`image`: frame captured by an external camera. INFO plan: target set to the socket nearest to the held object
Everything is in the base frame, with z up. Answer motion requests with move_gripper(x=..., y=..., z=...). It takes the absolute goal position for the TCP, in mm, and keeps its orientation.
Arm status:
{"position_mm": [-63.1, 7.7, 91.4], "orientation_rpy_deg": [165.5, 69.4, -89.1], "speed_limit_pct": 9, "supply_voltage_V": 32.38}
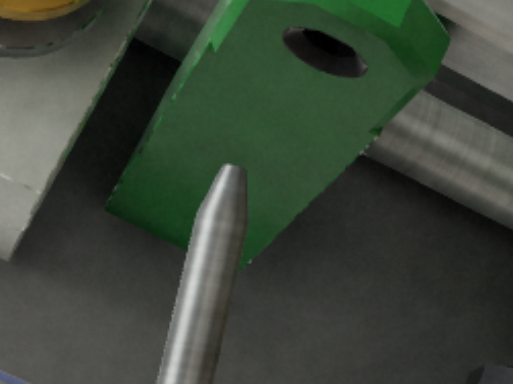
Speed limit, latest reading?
9%
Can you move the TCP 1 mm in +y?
move_gripper(x=-63.1, y=8.7, z=91.4)
